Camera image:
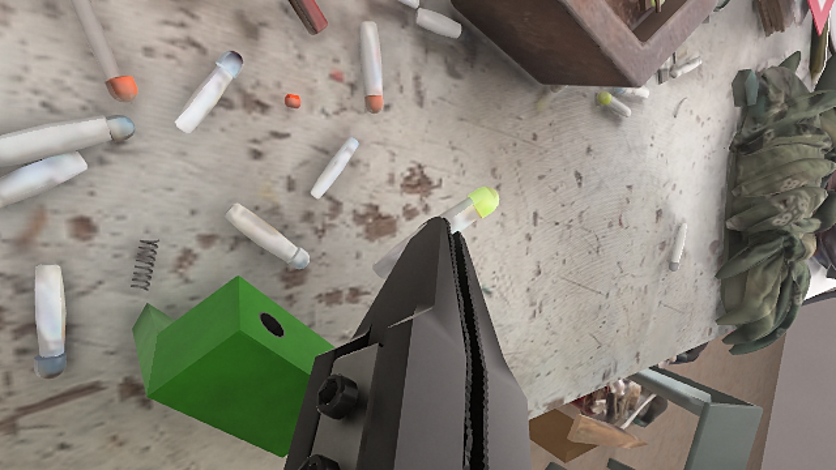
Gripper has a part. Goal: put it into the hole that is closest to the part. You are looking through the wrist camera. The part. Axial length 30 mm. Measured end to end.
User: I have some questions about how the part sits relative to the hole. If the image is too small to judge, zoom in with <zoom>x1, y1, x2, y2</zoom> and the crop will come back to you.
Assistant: <zoom>120, 120, 470, 470</zoom>
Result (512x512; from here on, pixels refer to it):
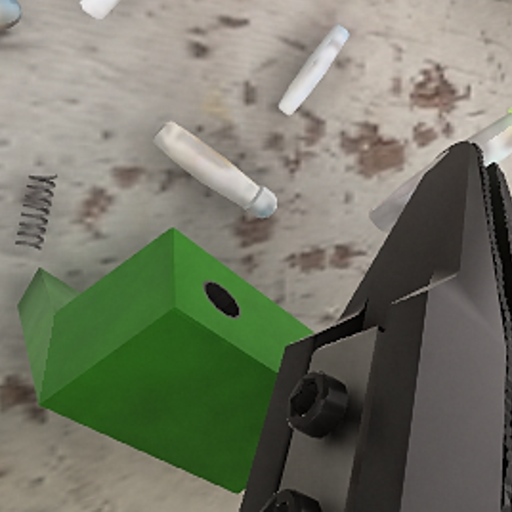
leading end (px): (376, 224)
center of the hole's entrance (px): (222, 299)
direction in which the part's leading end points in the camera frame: [-0.82, 0.57, 0.10]
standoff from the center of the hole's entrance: 27 mm
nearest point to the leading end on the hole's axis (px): (362, 198)

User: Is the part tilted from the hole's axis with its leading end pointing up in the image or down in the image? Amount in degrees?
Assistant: 0.9° up

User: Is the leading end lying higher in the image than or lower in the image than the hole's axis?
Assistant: lower

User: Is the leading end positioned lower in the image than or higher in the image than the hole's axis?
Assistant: lower

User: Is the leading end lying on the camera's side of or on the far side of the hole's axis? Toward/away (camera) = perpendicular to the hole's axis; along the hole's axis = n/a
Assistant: camera's side

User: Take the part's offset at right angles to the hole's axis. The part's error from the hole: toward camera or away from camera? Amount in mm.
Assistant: Toward camera, 3 mm.
